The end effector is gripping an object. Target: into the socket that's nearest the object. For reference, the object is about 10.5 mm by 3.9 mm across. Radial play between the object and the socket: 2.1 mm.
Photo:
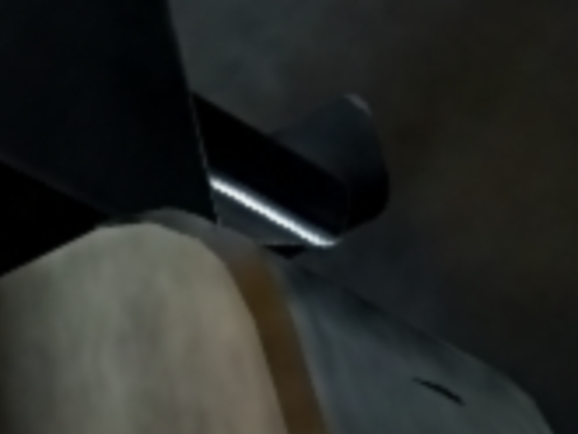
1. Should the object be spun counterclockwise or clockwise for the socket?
Counterclockwise
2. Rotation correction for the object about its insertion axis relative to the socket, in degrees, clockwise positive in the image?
-26.1
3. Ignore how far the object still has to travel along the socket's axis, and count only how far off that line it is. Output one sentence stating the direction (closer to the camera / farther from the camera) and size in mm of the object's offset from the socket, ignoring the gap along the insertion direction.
The object is 2 mm closer to the camera.
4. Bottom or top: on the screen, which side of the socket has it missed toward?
bottom
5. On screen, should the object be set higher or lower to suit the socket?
higher
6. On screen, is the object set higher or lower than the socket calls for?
lower
